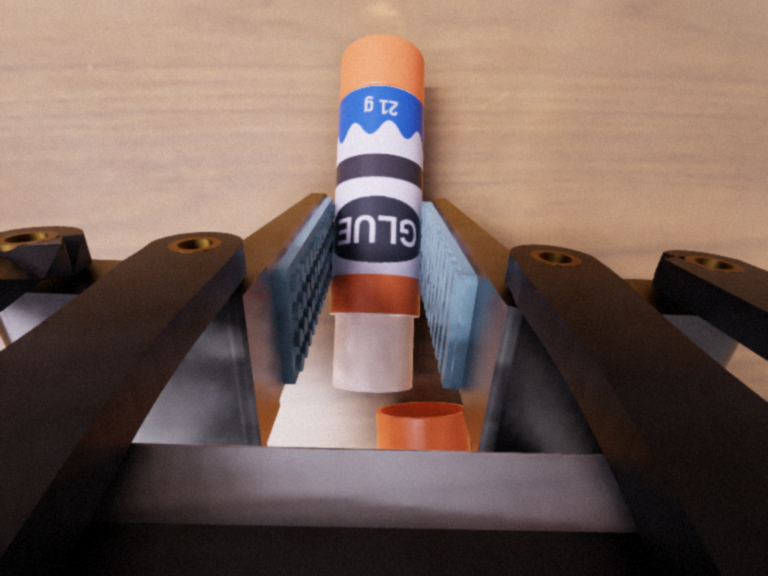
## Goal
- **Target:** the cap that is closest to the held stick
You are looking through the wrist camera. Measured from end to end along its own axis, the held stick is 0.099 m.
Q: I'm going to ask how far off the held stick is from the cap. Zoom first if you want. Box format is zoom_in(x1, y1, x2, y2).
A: zoom_in(90, 30, 540, 480)
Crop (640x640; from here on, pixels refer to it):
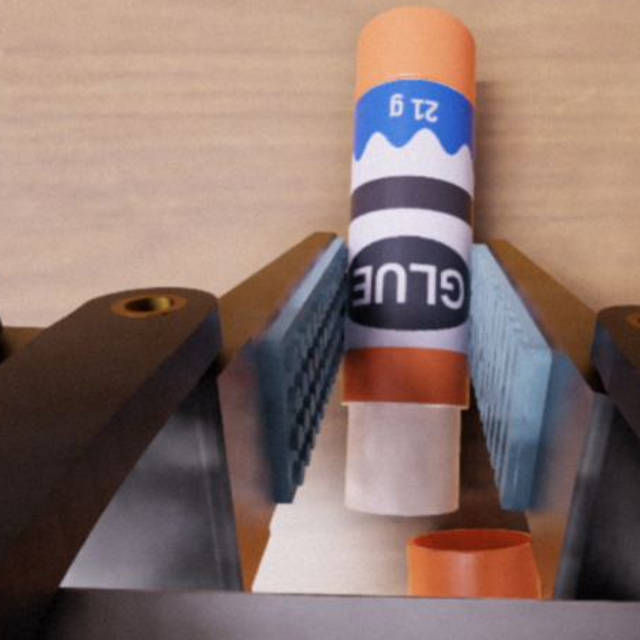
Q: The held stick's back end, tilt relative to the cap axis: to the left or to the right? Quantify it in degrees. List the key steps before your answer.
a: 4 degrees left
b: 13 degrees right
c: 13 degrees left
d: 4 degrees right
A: Leading end at (401, 505)
50 mm back along its center line: (409, 264)
If it were straight, that would be at (393, 267)
The difference has a component of 17.1 px to the right
At about 4.67 px/mm, that's 17.1 / 4.67 = 3.7 mm
Its back end leans asin(3.7 / 50) = 4° that way, so its leading end points to the left
Answer: d
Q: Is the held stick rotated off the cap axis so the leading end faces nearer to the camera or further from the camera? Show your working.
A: Leading end at (401, 505)
50 mm back along its center line: (409, 264)
If it were straight, that would be at (393, 267)
The difference has a component of 3.2 px nearer to the camera
At about 1.59 px/mm, that's 3.2 / 1.59 = 2.0 mm
Its back end leans asin(2.0 / 50) = 2° that way, so its leading end points further from the camera
Answer: further
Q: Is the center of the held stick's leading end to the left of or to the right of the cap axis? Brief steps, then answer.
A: Leading end at (401, 505), cap at (471, 539)
Gap along the axis ≈ 7.2 mm
Pushed straight in, it lands at (402, 542)
Its miss has a component of 68.7 px to the left
Scale that way ≈ 4.99 px/mm
Offset = 68.7 / 4.99 = 13.8 mm
Answer: left
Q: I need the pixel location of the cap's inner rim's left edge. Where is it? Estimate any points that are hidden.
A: (413, 541)
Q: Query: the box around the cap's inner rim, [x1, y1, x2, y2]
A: [414, 529, 530, 551]
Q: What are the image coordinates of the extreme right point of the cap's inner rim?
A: (530, 537)
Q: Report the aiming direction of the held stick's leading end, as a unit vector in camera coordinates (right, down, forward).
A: [-0.03, 0.99, -0.10]
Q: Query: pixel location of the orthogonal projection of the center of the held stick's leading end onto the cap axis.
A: (469, 502)
